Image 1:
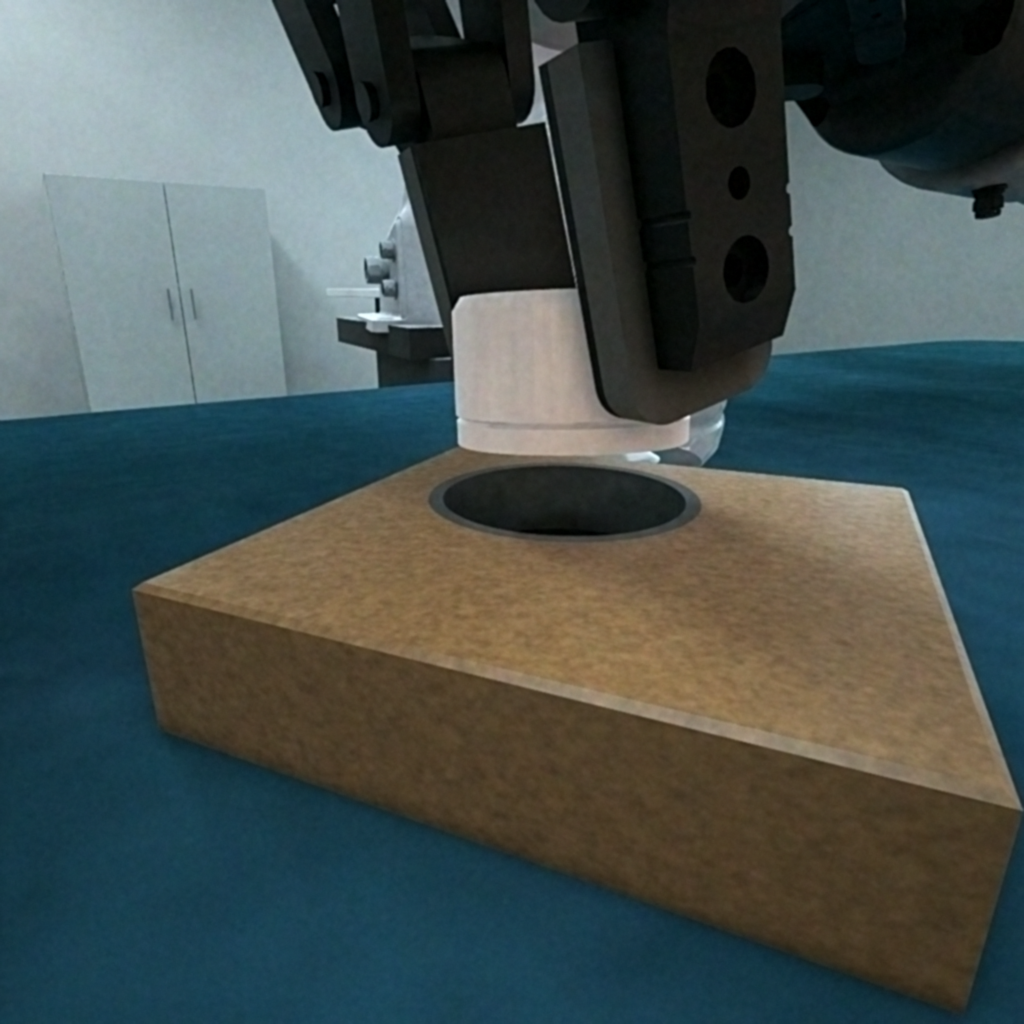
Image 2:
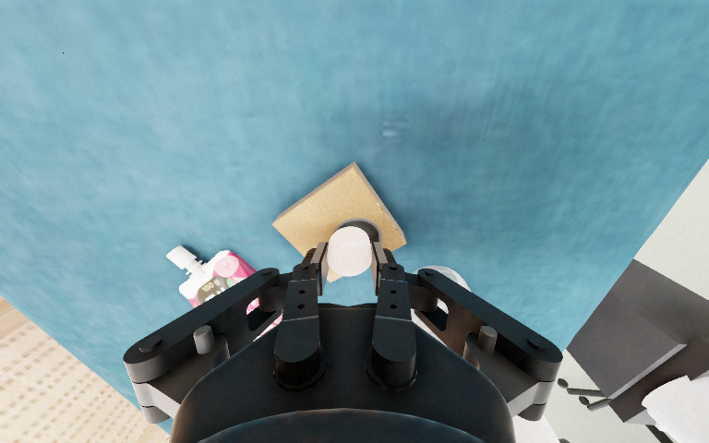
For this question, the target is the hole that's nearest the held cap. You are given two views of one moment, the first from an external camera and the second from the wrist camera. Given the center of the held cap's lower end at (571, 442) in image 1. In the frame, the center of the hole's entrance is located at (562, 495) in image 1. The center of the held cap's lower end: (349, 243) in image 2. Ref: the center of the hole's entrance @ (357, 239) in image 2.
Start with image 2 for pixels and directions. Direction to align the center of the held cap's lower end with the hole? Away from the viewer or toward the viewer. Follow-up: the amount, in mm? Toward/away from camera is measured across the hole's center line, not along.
2.3 mm away

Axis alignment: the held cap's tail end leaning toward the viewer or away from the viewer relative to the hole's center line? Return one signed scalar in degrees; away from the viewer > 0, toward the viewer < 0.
0

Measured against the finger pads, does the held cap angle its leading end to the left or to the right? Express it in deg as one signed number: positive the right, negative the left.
-1

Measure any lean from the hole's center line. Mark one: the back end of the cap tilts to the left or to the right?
right

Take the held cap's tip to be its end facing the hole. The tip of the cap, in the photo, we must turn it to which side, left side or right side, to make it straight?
right
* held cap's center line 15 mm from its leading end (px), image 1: (571, 334)
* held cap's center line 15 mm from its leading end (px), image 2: (349, 255)
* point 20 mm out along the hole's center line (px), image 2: (356, 254)
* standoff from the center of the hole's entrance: 9.9 mm
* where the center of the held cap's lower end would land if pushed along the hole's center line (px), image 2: (350, 236)
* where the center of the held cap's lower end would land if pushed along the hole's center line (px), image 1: (569, 508)
